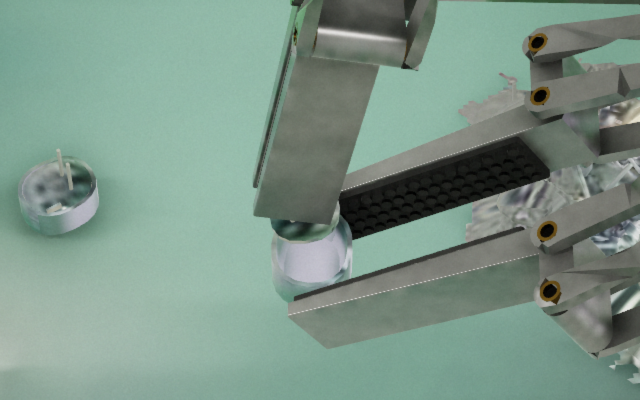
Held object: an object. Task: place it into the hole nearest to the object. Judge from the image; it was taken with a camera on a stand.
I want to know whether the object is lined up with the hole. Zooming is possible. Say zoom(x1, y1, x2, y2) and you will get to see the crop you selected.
zoom(230, 130, 410, 310)
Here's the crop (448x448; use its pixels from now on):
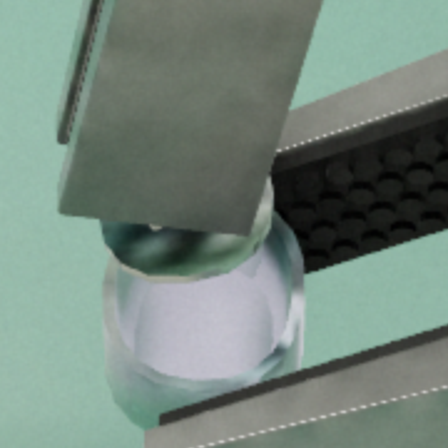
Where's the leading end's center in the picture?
[186, 206]
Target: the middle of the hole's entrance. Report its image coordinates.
[204, 290]
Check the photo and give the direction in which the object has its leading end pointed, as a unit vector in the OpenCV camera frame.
[0.14, 0.70, 0.71]
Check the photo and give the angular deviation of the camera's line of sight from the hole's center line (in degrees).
33
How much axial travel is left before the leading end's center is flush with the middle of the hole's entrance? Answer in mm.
6.6 mm
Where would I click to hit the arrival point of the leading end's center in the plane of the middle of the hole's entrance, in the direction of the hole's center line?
[186, 238]
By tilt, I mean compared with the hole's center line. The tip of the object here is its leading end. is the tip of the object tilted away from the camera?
no
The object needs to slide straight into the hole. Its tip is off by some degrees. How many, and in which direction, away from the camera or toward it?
11 degrees, toward the camera.
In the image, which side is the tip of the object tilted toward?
Right
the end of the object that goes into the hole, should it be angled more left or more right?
left
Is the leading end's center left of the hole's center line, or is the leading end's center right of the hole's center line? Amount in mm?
2.1 mm left
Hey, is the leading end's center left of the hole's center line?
Yes
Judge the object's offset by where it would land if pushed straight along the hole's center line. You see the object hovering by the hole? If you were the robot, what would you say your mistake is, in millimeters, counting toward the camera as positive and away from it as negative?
-7.0 mm
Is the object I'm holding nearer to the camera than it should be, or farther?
It's farther than it should be.
